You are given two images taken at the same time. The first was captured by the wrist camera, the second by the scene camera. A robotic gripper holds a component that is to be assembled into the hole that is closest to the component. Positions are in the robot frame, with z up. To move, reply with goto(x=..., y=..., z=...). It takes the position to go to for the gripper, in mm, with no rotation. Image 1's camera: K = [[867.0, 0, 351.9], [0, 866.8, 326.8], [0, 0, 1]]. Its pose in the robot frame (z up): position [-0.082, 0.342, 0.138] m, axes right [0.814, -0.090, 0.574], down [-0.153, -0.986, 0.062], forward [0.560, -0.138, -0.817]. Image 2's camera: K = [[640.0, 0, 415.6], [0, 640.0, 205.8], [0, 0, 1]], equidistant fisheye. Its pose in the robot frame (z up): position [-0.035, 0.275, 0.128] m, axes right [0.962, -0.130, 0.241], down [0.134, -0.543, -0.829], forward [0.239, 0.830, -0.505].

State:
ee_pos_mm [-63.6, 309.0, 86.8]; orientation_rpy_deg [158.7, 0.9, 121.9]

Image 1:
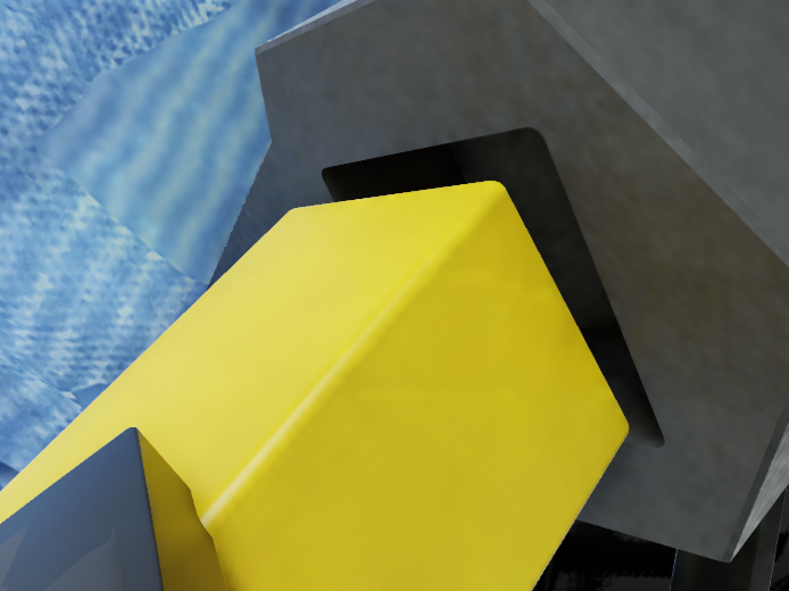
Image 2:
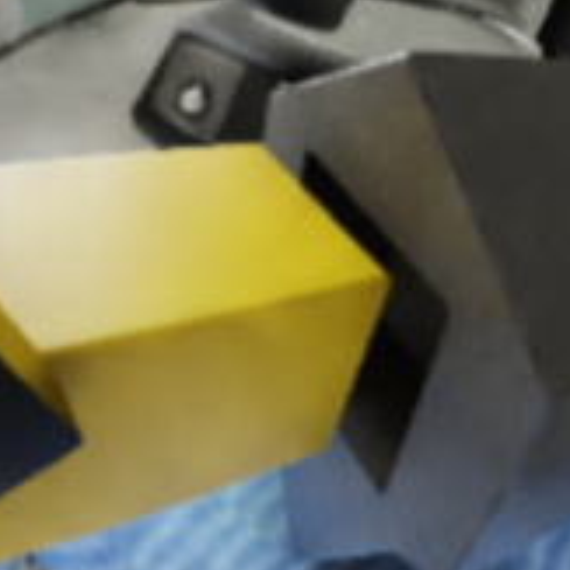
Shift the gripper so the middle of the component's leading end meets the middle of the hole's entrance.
goto(x=-57.1, y=309.2, z=83.0)
